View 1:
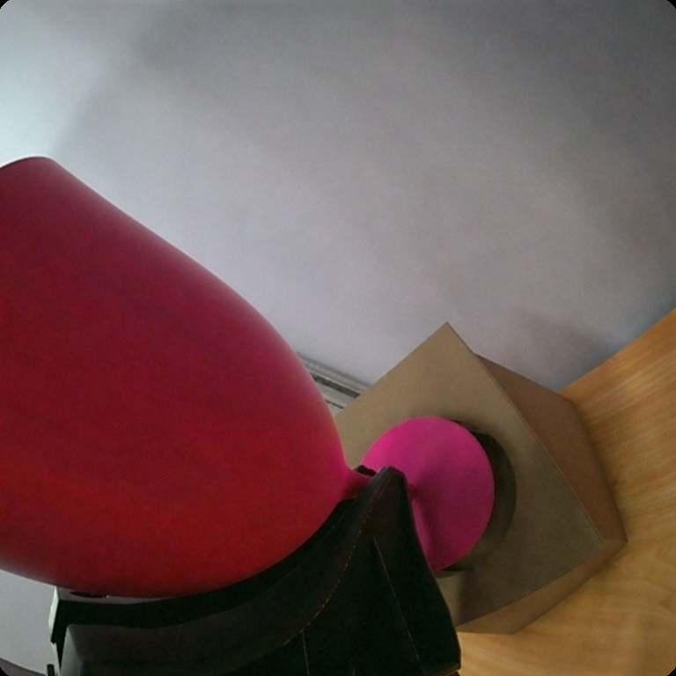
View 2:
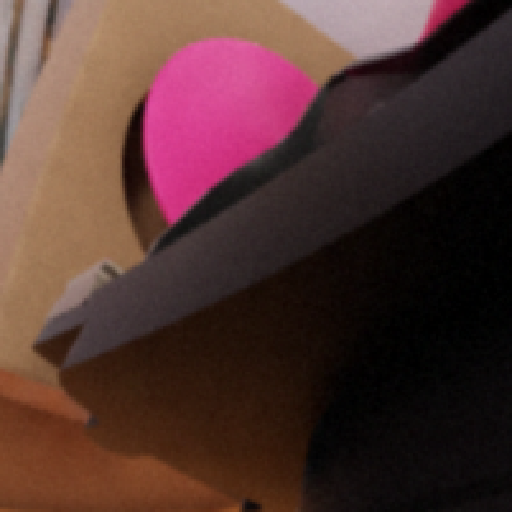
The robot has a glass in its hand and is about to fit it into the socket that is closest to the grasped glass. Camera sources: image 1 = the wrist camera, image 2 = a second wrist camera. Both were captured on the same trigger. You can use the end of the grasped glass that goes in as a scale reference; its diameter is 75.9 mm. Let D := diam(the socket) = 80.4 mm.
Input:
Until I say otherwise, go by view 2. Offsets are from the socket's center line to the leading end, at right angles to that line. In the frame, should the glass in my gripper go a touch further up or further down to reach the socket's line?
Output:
down
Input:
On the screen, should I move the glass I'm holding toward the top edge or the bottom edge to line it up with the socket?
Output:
bottom
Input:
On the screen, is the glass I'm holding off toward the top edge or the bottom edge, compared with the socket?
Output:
top
